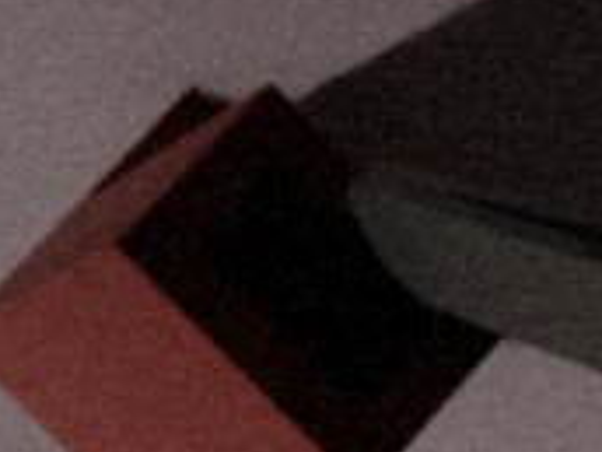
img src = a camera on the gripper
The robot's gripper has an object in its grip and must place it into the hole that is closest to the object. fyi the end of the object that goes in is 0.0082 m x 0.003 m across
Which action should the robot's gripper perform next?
Tilt the object's rear end 16.0° toward the top of the picture, pivoting on its leading end. Twist it 9.4° anticlockwise, as seen from its rear end. Shift the object 1.8 mm toward the bottom of the picture and 3.7 mm toward the viewer. Then slide it straight in.
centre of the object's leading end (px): (382, 224)
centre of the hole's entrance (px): (319, 287)
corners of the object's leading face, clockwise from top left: (337, 187), (369, 164), (427, 261), (395, 284)
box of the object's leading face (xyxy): [337, 164, 427, 284]
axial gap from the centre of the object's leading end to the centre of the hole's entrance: 3.3 mm
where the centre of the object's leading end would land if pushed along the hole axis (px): (363, 233)
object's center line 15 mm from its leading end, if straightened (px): (477, 183)
